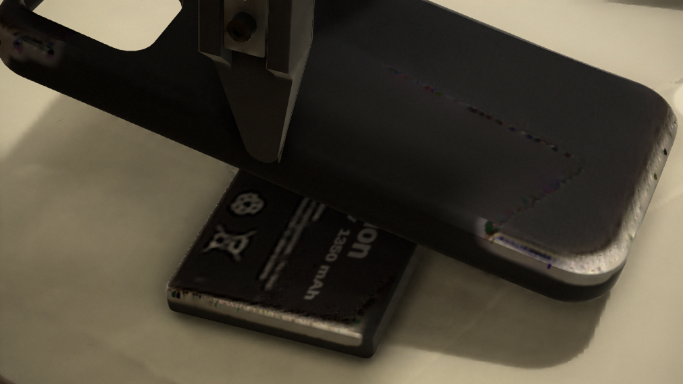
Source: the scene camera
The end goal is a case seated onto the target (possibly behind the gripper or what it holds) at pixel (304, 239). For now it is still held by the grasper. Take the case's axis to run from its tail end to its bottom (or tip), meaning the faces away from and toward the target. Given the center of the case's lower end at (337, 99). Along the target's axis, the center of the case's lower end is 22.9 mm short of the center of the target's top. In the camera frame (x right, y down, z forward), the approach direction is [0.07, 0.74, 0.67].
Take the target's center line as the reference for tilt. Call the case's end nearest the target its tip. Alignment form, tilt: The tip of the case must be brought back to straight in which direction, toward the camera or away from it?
The tip must be brought back 4° toward the camera.
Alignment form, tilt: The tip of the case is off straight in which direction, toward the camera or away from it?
The tip is off straight by 4° away from the camera.
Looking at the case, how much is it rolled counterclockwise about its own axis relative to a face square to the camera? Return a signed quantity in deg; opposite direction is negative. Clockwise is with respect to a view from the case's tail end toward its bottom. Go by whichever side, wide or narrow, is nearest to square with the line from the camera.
-12
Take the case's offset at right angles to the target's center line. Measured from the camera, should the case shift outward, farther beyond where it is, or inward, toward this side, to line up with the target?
Inward
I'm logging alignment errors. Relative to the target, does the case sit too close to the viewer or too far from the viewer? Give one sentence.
It sits too far from the viewer.
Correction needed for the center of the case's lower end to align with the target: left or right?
Left
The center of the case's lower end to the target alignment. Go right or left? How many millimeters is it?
Left, 11.5 mm
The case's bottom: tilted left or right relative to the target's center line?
Left
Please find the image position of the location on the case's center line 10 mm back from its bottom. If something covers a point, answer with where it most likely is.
(345, 68)
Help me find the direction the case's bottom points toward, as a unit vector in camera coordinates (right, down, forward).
[-0.19, 0.69, 0.69]
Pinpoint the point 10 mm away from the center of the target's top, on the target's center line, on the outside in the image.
(300, 209)
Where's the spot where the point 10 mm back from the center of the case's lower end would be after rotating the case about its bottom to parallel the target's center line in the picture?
(334, 66)
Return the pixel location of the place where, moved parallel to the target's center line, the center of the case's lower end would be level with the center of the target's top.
(343, 168)
